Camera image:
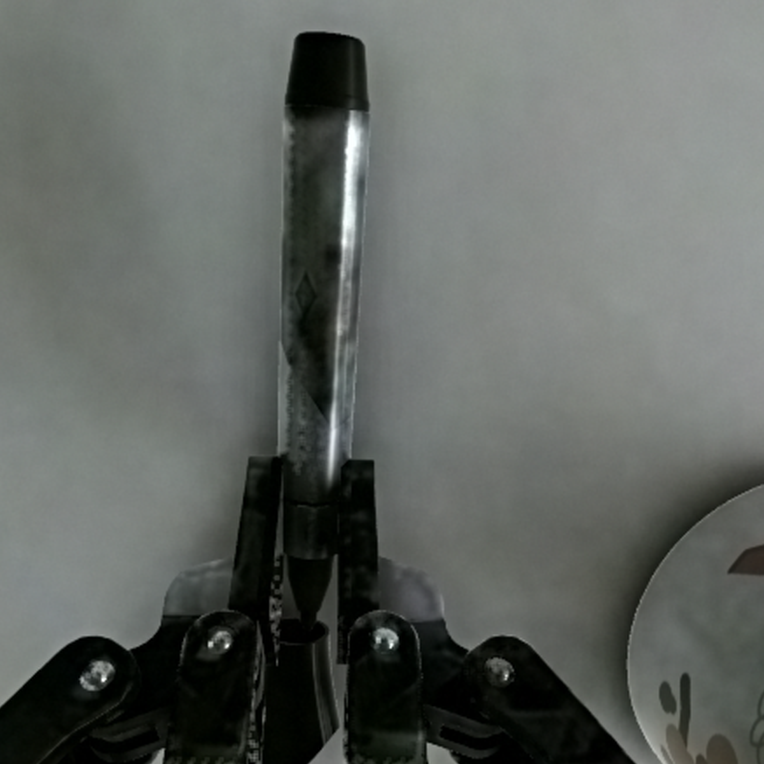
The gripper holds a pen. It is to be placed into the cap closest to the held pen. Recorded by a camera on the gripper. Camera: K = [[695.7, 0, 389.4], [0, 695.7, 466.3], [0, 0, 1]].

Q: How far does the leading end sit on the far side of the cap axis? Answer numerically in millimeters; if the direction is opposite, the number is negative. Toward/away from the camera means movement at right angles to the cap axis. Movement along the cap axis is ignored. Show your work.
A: Leading end at [307, 630], cap at [296, 630]
Gap along the axis ≈ 1.4 mm
Pushed straight in, it lands at [307, 635]
Its miss has a component of 5.2 px nearer to the camera
Scale that way ≈ 1.87 px/mm
Offset = 5.2 / 1.87 = 2.8 mm
So: -2.8
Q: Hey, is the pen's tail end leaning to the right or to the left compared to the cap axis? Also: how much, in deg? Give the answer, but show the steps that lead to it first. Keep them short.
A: Leading end at [307, 630]
50 mm back along its center line: [315, 431]
If it were straight, that would be at [318, 420]
The difference has a component of 2.8 px to the left
At about 4.68 px/mm, that's 2.8 / 4.68 = 0.6 mm
Its tail end leans asin(0.6 / 50) = 1° that way, so its leading end points to the right
So: left, 1°
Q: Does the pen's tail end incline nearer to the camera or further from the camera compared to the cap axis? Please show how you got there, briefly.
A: If it were straight, the pen would be seen about 65° from end-on
It's seen about 54° from end-on
Its tail end leans 65 - 54 = 11° nearer to the camera, so its leading end points further from the camera
So: nearer
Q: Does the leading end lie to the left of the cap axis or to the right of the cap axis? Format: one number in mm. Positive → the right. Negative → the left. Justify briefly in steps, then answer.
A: Leading end at [307, 630], cap at [296, 630]
Gap along the axis ≈ 1.4 mm
Pushed straight in, it lands at [307, 635]
Its miss has a component of 11.0 px to the right
Scale that way ≈ 4.23 px/mm
Offset = 11.0 / 4.23 = 2.6 mm
So: +2.6
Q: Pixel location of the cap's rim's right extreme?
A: [325, 631]
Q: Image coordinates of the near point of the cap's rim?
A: [295, 643]
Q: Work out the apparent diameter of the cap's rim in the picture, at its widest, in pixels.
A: 57 px
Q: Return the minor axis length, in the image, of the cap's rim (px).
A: 25 px
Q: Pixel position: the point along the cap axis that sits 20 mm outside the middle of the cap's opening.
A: [300, 551]
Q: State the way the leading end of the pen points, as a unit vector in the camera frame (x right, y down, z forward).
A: [-0.08, 0.92, 0.38]
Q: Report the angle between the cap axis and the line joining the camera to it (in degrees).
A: 65°
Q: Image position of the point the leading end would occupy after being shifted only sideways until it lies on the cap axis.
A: [296, 625]
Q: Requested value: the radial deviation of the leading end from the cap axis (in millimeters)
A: 3.8 mm
